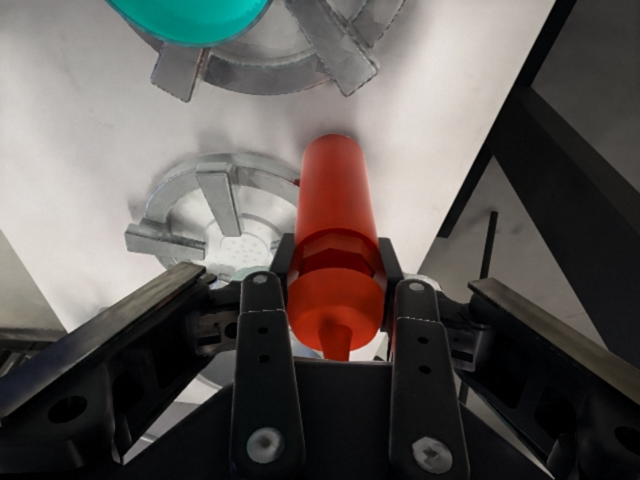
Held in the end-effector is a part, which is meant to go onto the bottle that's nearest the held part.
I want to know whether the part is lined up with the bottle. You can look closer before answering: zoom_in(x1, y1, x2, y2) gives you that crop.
zoom_in(210, 190, 410, 390)
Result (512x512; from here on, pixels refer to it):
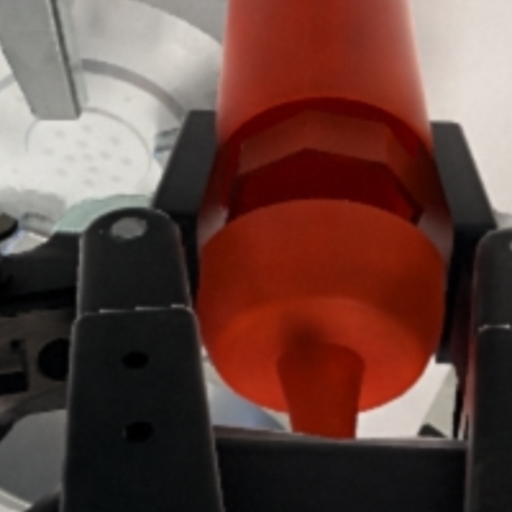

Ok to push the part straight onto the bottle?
Yes. It's lined up and straight, so guide it straight on.
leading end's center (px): (318, 283)
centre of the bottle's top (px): (322, 218)
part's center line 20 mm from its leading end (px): (317, 413)
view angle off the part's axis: 52 deg
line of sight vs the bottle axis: 49 deg
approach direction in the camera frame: [0.06, -0.69, 0.72]
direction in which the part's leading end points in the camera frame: [0.04, -0.68, 0.74]
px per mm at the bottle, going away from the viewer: 4.5
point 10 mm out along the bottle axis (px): (320, 273)

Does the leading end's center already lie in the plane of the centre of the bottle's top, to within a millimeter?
no
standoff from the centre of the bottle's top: 10.6 mm
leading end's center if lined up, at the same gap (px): (320, 277)
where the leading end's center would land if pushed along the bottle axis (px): (320, 225)
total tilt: 2 deg
